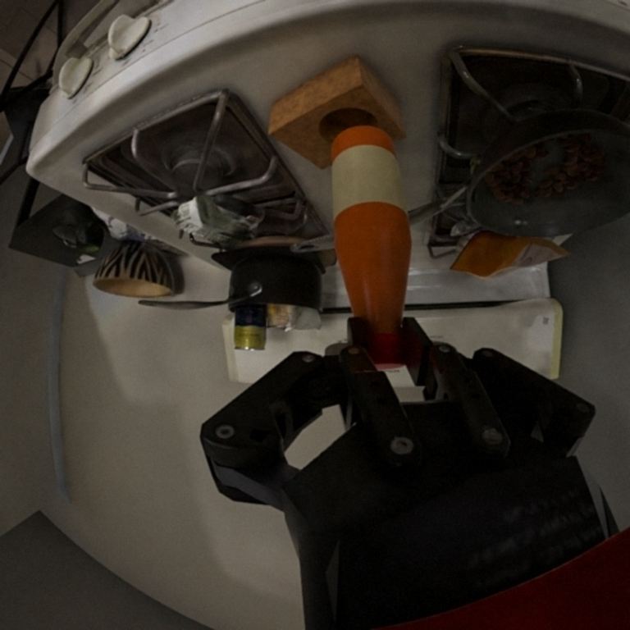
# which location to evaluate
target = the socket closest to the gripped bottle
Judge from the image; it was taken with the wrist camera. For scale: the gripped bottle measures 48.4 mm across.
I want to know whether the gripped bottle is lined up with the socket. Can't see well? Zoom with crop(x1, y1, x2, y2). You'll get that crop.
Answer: crop(180, 40, 510, 370)
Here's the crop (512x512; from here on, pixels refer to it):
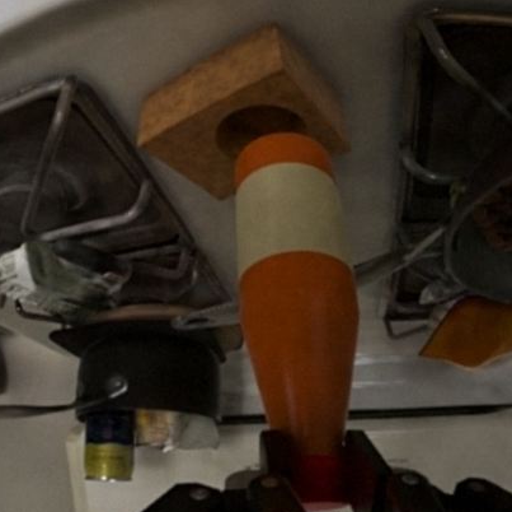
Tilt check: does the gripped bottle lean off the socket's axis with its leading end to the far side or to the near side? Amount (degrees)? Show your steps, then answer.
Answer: If it were straight, the gripped bottle would be seen about 51° from end-on
It's seen about 42° from end-on
Its back end leans 51 - 42 = 9° to the near side, so its leading end points to the far side
=> far side, 9 deg
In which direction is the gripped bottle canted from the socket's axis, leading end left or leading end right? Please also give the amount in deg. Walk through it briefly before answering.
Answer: Leading end at (283, 165)
50 mm back along its center line: (292, 240)
If it were straight, that would be at (289, 250)
The difference has a component of 2.6 px right
At about 2.23 px/mm, that's 2.6 / 2.23 = 1.2 mm
Its back end leans asin(1.2 / 50) = 1° that way, so its leading end points left
=> left, 1 deg
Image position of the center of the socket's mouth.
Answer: (262, 137)
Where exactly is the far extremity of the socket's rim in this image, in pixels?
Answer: (265, 166)
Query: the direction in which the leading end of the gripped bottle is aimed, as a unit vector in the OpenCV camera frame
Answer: [0.01, -0.95, 0.30]
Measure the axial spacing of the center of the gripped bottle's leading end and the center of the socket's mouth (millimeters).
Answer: 21.2 mm
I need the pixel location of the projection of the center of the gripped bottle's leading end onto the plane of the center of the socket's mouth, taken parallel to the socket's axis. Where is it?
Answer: (280, 135)
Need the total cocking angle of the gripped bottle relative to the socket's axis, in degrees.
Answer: 9 deg
